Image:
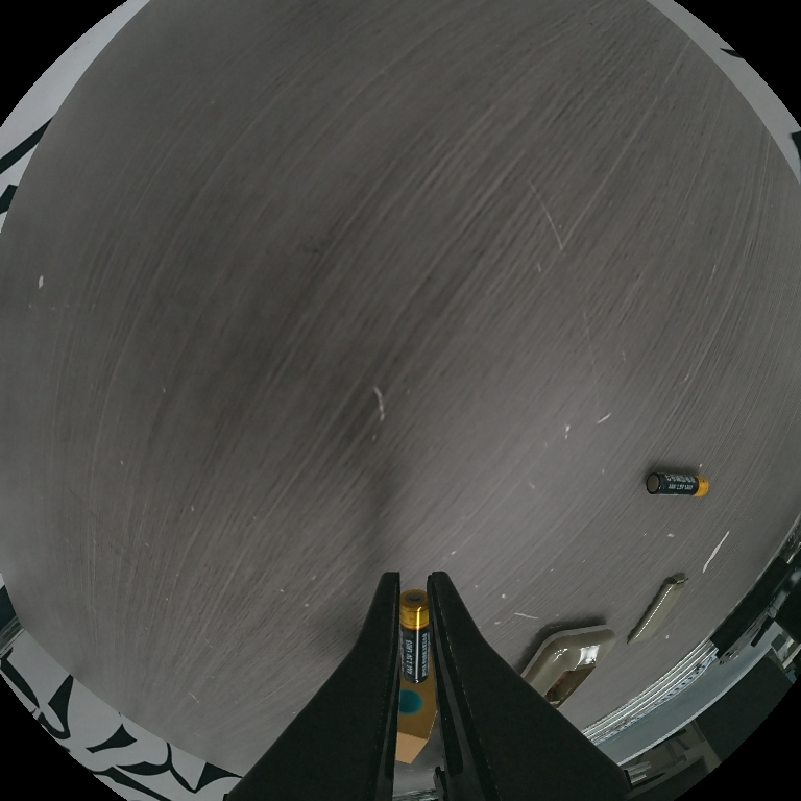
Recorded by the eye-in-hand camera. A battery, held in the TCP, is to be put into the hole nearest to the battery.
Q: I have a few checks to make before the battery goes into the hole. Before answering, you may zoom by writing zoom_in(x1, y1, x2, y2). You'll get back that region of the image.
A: zoom_in(360, 600, 510, 750)
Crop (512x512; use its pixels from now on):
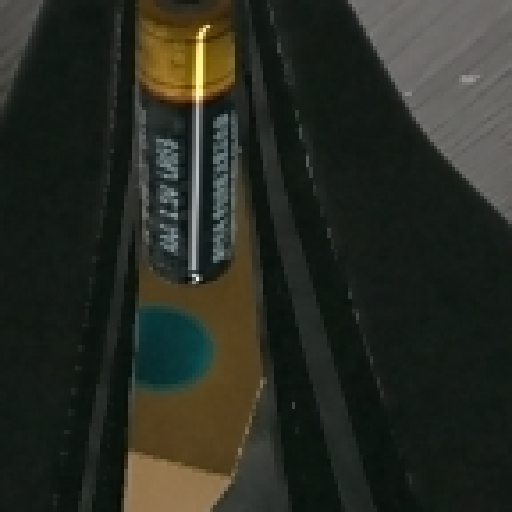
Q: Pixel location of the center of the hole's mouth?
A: x=159, y=347
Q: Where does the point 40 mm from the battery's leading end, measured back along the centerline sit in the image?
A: x=187, y=19
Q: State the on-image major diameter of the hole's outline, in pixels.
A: 93 px
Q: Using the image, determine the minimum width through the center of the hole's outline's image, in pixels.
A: 73 px
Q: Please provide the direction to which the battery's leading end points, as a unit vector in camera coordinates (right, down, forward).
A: [0.03, 0.99, 0.10]
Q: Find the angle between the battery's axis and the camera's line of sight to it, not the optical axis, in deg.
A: 37°
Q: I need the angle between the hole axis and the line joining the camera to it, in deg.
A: 27°
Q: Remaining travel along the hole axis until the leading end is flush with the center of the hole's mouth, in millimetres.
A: 27.5 mm
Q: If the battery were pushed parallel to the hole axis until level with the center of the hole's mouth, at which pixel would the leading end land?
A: x=153, y=348
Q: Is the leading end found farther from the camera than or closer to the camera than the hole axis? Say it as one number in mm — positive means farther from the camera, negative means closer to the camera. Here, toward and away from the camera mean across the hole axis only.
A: -0.4
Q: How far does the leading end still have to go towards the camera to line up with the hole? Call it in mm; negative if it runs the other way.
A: -0.4
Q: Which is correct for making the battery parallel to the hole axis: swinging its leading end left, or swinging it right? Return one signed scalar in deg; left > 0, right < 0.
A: 12
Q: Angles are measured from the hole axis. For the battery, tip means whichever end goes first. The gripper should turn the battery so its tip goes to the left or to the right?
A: So the tip goes to the left.
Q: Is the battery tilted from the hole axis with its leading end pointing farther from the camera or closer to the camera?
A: Closer
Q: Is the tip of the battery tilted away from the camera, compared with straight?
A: No
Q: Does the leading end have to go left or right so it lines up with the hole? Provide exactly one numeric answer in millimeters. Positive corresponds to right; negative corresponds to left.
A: 0.7
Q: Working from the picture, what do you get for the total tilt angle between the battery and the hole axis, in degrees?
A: 12°
